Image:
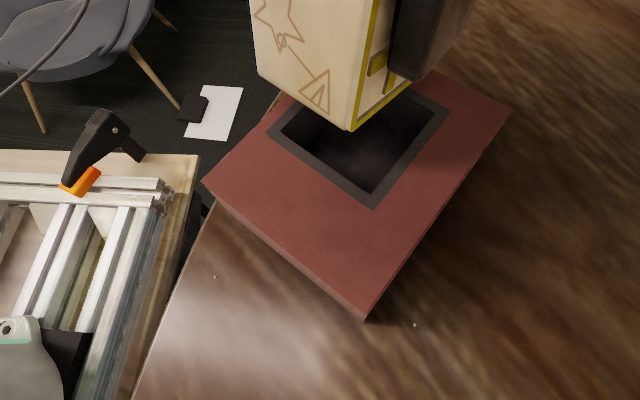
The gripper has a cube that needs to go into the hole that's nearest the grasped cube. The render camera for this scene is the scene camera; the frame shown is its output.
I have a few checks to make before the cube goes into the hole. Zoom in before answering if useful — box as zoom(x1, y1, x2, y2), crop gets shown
zoom(120, 0, 470, 350)
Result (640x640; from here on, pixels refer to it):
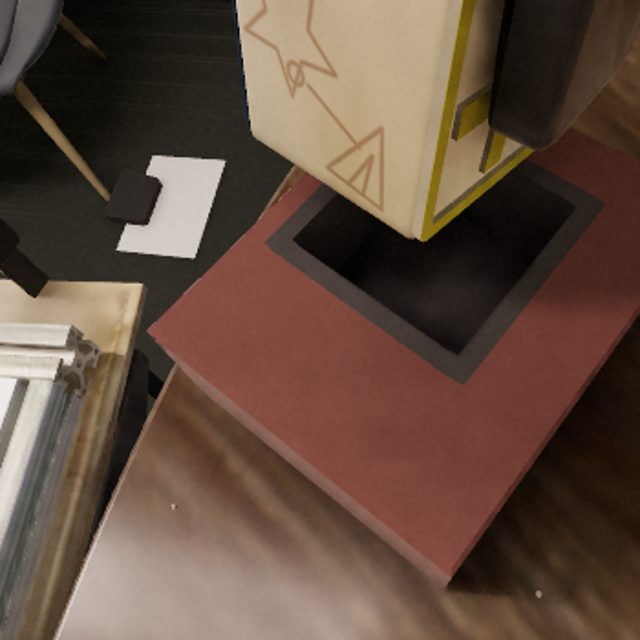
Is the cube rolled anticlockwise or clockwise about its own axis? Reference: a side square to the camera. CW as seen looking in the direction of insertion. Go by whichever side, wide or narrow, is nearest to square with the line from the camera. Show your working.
Across its leading end, its midline runs from [317, 97] to [485, 192]
Square to the camera, that would run from [290, 127] to [503, 156]
So it's rolled about 34° clockwise
So: Clockwise
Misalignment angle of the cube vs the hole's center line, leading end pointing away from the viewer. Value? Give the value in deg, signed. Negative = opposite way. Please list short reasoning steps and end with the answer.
If it were straight, the cube would be seen about 44° from end-on
It's seen about 56° from end-on
Its back end leans 56 - 44 = 12° away from the viewer, so its leading end points toward the viewer
So: -12
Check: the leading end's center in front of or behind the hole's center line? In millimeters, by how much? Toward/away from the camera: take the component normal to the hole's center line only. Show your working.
Leading end at [396, 142], hole at [432, 223]
Gap along the axis ≈ 10.0 mm
Pushed straight in, it lands at [399, 189]
Its miss has a component of 35.3 px away from the viewer
Scale that way ≈ 5.2 px/mm
Offset = 35.3 / 5.2 = 6.8 mm
So: Behind, 6.8 mm
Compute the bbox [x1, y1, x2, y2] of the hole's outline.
[287, 115, 580, 356]
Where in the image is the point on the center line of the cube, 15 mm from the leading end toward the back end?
[411, 33]
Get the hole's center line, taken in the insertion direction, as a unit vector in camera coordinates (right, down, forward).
[0.08, 0.40, 0.91]
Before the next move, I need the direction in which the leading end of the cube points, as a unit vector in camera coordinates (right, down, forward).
[-0.08, 0.57, 0.82]
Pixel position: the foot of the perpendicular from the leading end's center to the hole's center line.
[434, 178]
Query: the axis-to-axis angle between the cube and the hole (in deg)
15°
